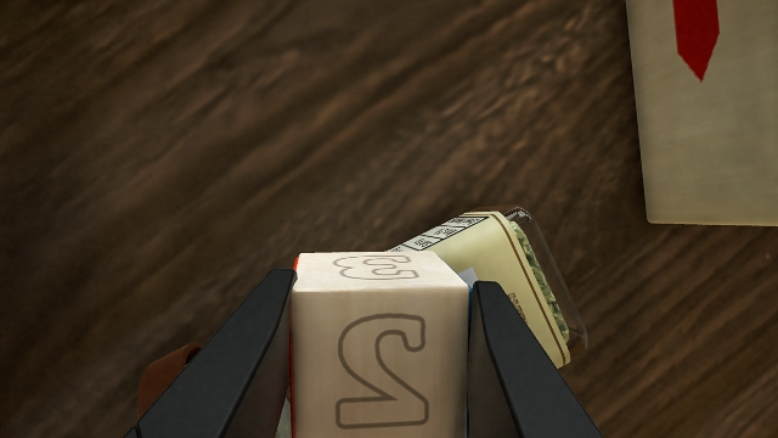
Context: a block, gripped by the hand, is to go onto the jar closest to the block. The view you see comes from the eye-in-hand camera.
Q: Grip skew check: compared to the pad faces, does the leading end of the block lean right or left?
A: left

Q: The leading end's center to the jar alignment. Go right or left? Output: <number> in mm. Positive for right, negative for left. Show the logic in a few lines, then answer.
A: Leading end at (368, 315), jar at (390, 364)
Gap along the axis ≈ 4.1 mm
Pushed straight on, it lands at (367, 312)
Its miss has a component of 23.0 px left
Scale that way ≈ 4.28 px/mm
Offset = 23.0 / 4.28 = 5.4 mm
Answer: +5.4

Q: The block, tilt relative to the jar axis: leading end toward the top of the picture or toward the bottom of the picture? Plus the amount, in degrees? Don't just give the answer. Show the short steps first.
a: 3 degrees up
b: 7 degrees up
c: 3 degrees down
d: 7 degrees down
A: Leading end at (368, 315)
20 mm back along its center line: (375, 348)
If it were straight, that would be at (373, 336)
The difference has a component of 12.8 px toward the bottom of the picture
At about 5.34 px/mm, that's 12.8 / 5.34 = 2.4 mm
Its back end leans asin(2.4 / 20) = 7° that way, so its leading end points toward the top of the picture
Answer: b

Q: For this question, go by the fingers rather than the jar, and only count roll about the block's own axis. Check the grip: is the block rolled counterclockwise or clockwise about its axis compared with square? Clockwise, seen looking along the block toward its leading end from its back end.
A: counterclockwise

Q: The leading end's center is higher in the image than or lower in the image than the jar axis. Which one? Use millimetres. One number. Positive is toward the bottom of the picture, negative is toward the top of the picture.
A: -12.4

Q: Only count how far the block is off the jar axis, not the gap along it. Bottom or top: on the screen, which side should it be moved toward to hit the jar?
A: bottom
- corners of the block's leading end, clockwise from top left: (296, 252), (437, 250), (435, 375), (298, 380)
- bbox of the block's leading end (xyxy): [296, 250, 437, 380]
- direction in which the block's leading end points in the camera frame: [-0.11, -0.13, 0.99]
